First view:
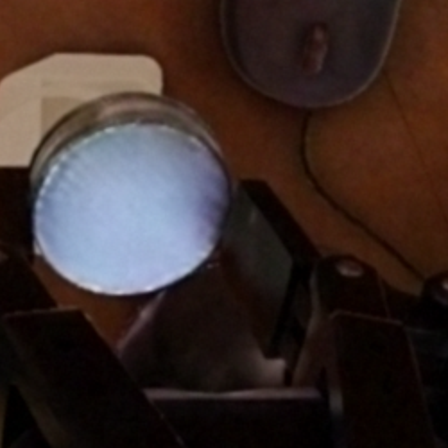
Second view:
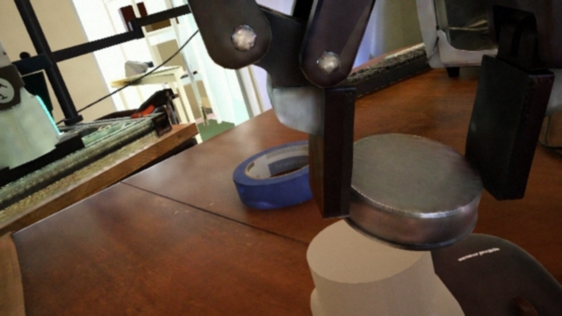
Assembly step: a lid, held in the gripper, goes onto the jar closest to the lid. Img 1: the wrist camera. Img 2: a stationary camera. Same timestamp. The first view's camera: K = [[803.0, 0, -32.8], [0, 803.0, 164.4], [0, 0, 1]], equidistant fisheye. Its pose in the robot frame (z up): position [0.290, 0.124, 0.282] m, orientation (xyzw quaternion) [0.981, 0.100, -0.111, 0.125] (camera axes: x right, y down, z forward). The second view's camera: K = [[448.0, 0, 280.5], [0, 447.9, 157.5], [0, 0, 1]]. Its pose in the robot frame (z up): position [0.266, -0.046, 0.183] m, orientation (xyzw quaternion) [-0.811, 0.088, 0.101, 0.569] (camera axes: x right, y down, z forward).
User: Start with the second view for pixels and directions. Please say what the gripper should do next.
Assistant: Swing the lid's back end 16.6 degrees to the left and 12.3 degrees further from the camera, pivoting on its leading end. Shift the lid 0.0142 m to the left and 0.0064 m nearer to the camera. Then guide it straight on.
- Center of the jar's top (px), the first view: x=59, y=178
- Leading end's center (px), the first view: x=125, y=184
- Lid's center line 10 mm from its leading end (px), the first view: x=132, y=210
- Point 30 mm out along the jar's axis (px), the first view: x=38, y=215
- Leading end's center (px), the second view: x=402, y=200
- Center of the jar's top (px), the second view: x=364, y=243
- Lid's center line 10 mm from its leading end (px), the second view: x=407, y=174
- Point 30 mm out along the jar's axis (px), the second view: x=343, y=156
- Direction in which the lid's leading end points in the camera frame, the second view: [-0.01, 0.83, 0.55]
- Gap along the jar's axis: 0.0089 m
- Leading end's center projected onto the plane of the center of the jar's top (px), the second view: x=407, y=224
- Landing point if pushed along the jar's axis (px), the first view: x=127, y=175

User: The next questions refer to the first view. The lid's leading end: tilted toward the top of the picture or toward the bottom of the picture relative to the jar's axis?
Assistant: Up

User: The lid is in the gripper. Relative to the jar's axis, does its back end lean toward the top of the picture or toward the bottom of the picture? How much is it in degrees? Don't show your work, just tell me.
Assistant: 16.3 degrees down

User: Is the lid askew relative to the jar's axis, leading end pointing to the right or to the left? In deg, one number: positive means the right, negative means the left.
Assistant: -12.2
